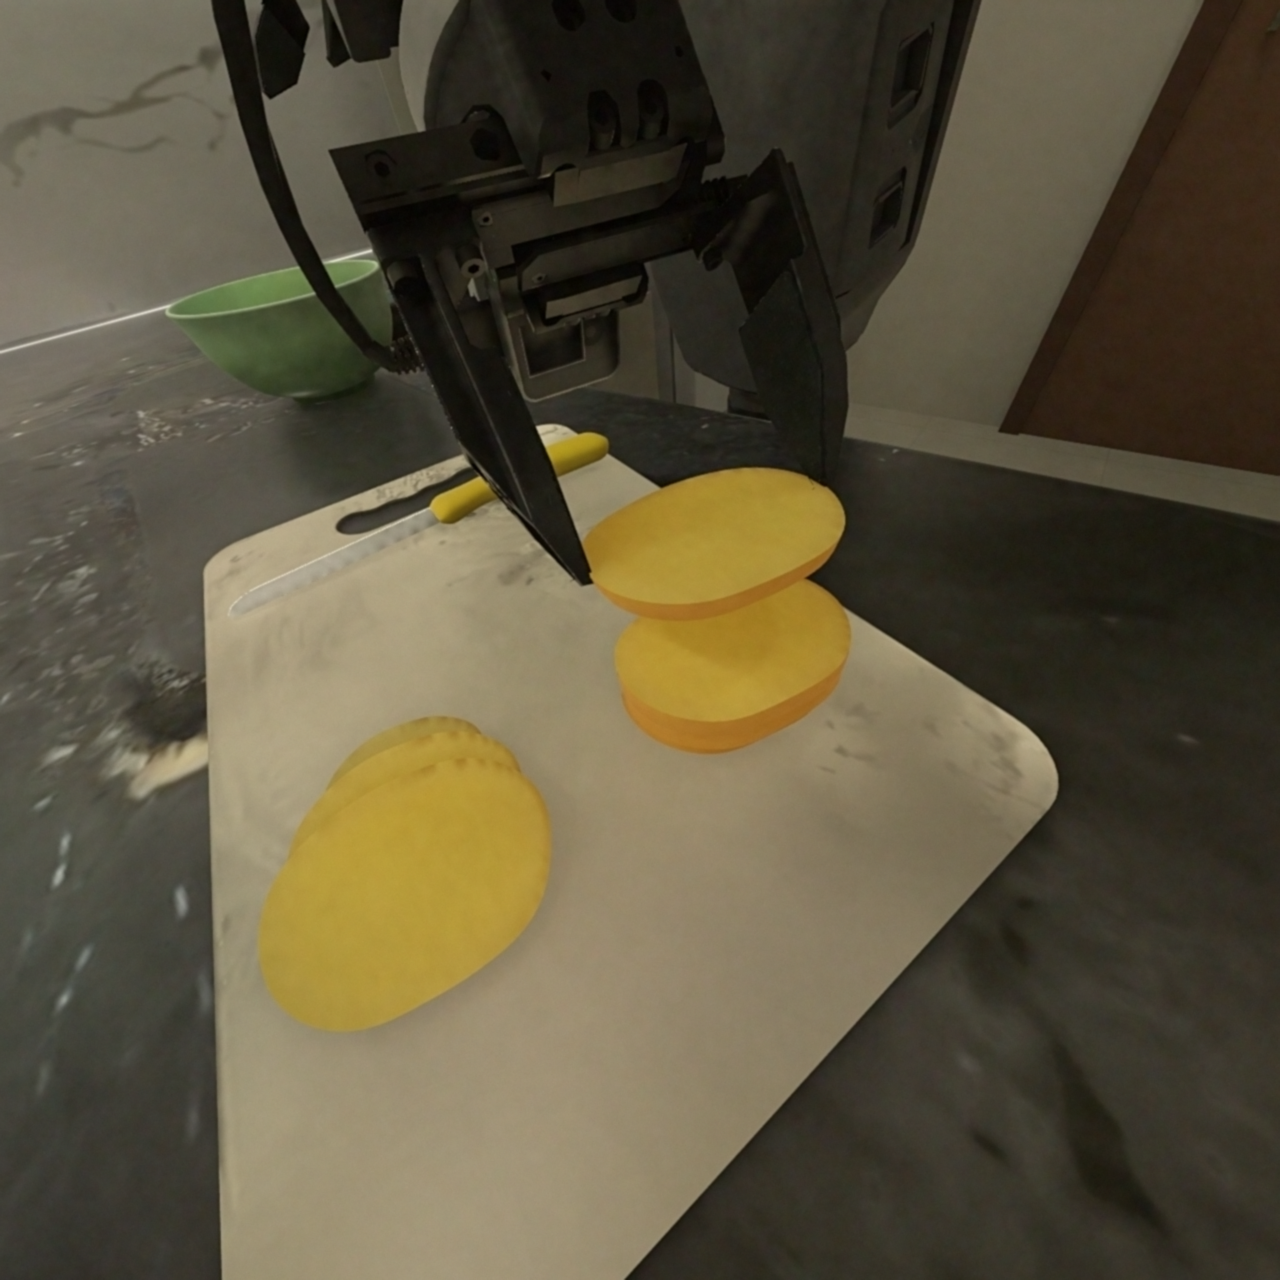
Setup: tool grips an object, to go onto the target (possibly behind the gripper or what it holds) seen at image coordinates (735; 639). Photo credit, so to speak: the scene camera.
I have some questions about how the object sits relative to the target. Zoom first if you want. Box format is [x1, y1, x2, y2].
[490, 370, 1020, 900]
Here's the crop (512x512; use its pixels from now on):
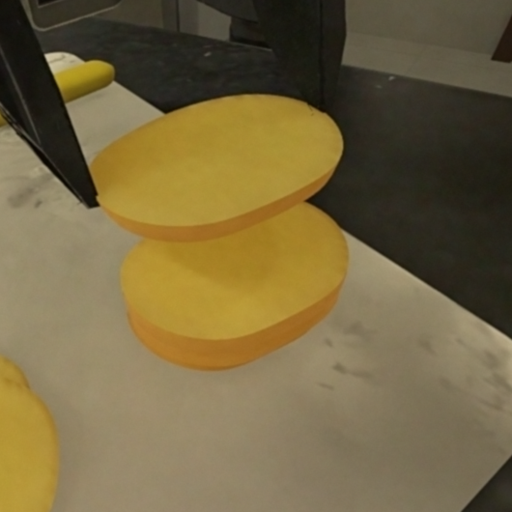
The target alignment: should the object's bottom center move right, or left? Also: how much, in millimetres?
7.5 mm right
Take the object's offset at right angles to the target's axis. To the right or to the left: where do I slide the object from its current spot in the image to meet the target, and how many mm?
To the right, 7.5 mm
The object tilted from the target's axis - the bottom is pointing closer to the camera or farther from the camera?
closer
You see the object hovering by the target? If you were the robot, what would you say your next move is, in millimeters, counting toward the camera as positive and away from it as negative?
+11.1 mm
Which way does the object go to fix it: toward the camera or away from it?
Toward the camera, 11.1 mm.
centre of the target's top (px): (236, 259)
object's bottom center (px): (215, 169)
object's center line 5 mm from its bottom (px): (215, 154)
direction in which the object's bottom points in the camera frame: [0.12, 0.68, 0.73]
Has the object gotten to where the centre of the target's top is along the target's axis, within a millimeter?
no
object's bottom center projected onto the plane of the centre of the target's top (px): (214, 233)
